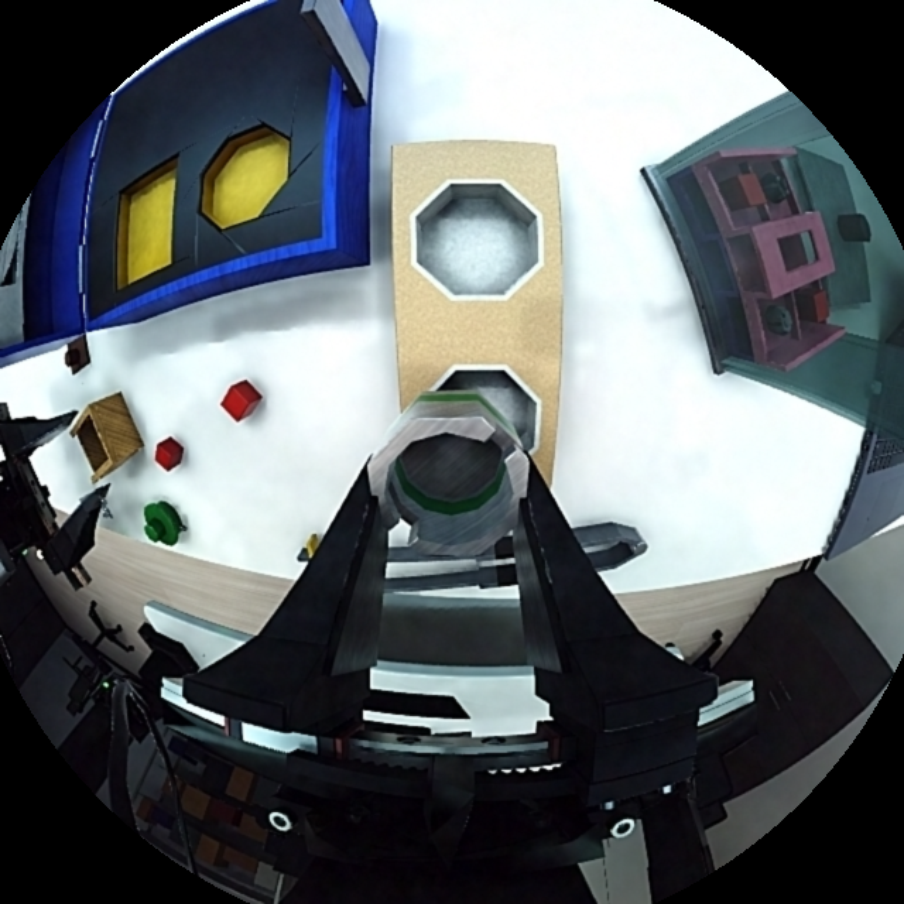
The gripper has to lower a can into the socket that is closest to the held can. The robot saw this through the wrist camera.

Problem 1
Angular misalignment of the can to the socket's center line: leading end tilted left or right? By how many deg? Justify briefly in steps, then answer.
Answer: Leading end at (451, 450)
30 mm back along its center line: (448, 494)
If it were straight, that would be at (447, 494)
The difference has a component of 0.9 px right
At about 3.85 px/mm, that's 0.9 / 3.85 = 0.2 mm
Its tail end leans asin(0.2 / 30) = 0° that way
Answer: 0°
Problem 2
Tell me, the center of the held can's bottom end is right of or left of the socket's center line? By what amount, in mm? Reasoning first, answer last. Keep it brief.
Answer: Leading end at (451, 450), socket at (480, 425)
Gap along the axis ≈ 18.0 mm
Pushed straight in, it lands at (452, 432)
Its miss has a component of 27.4 px left
Scale that way ≈ 2.59 px/mm
Offset = 27.4 / 2.59 = 10.6 mm
Answer: 10.6 mm left
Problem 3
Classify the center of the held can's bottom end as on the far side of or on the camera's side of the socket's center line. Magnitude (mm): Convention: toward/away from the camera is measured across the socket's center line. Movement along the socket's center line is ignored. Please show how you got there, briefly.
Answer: Leading end at (451, 450), socket at (480, 425)
Gap along the axis ≈ 18.0 mm
Pushed straight in, it lands at (452, 432)
Its miss has a component of 6.3 px away from the camera
Scale that way ≈ 2.45 px/mm
Offset = 6.3 / 2.45 = 2.6 mm
Answer: 2.6 mm to the far side
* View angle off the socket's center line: 18°
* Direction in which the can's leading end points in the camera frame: [0.02, -0.39, 0.92]
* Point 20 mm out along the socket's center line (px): (482, 444)
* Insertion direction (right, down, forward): [0.03, -0.39, 0.92]
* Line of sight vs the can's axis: 23°
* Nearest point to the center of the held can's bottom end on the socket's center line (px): (482, 442)
